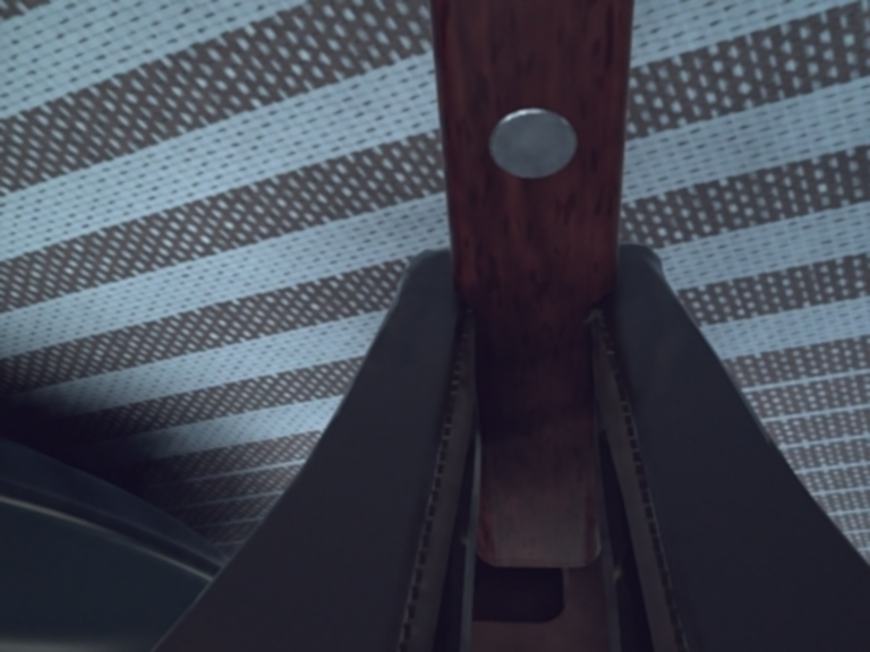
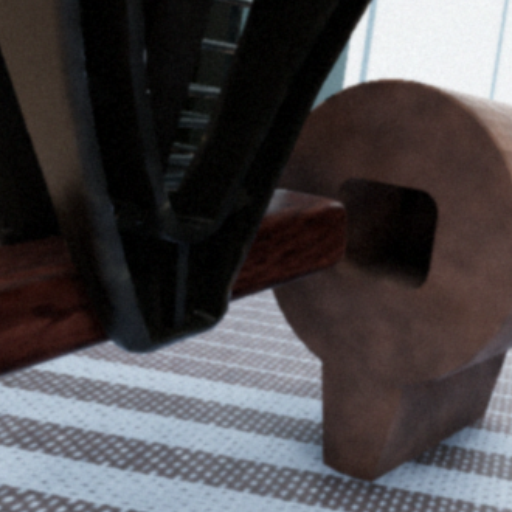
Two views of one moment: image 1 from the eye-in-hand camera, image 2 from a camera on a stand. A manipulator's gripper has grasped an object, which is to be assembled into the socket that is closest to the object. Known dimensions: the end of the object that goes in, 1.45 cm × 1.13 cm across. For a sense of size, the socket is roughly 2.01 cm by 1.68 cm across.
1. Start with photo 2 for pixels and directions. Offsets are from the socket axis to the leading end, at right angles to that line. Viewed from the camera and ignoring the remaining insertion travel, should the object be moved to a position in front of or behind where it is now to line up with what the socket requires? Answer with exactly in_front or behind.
in_front

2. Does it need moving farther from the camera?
No.

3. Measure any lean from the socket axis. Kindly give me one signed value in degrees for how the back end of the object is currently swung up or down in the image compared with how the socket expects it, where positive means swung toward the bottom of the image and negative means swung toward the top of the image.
+8°

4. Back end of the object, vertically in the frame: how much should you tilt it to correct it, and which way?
8°, up

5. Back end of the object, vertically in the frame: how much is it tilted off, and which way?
8°, down

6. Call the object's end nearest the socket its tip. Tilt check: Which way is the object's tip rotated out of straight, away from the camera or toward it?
The tip is rotated 2° toward the camera.

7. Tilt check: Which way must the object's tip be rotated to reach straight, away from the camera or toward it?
The tip must be rotated 2° away from the camera.

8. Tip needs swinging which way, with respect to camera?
Away from the camera.

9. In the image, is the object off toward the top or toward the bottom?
Top

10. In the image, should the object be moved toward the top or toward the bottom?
Bottom
